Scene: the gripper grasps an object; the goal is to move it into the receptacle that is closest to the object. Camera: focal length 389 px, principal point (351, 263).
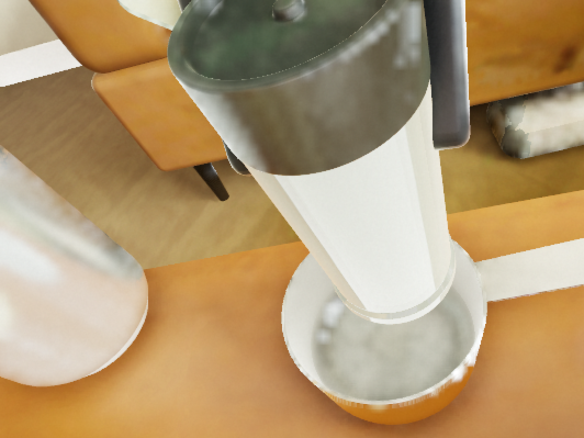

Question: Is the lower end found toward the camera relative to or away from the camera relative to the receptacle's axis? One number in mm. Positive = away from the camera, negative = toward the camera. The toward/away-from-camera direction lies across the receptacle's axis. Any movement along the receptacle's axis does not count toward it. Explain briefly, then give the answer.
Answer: Lower end at (392, 266), receptacle at (379, 298)
Gap along the axis ≈ 2.6 mm
Pushed straight in, it lands at (393, 271)
Its miss has a component of 23.3 px away from the camera
Scale that way ≈ 3.18 px/mm
Offset = 23.3 / 3.18 = 7.3 mm
Final answer: 7.3
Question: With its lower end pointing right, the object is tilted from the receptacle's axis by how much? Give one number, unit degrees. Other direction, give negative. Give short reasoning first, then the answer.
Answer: Lower end at (392, 266)
50 mm back along its center line: (335, 125)
If it were straight, that would be at (357, 103)
The difference has a component of 26.6 px left
At about 6.15 px/mm, that's 26.6 / 6.15 = 4.3 mm
Its upper end leans asin(4.3 / 50) = 5° that way, so its lower end points right
Final answer: 5
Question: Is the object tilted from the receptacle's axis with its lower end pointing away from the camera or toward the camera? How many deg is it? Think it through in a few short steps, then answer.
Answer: Lower end at (392, 266)
50 mm back along its center line: (335, 125)
If it were straight, that would be at (357, 103)
The difference has a component of 13.6 px toward the camera
At about 3.67 px/mm, that's 13.6 / 3.67 = 3.7 mm
Its upper end leans asin(3.7 / 50) = 4° that way, so its lower end points away from the camera
Final answer: away, 4 deg
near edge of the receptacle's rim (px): (403, 398)
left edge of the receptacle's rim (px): (284, 322)
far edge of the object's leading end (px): (379, 218)
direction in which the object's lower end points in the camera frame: [0.27, 0.46, 0.84]
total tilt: 7 deg
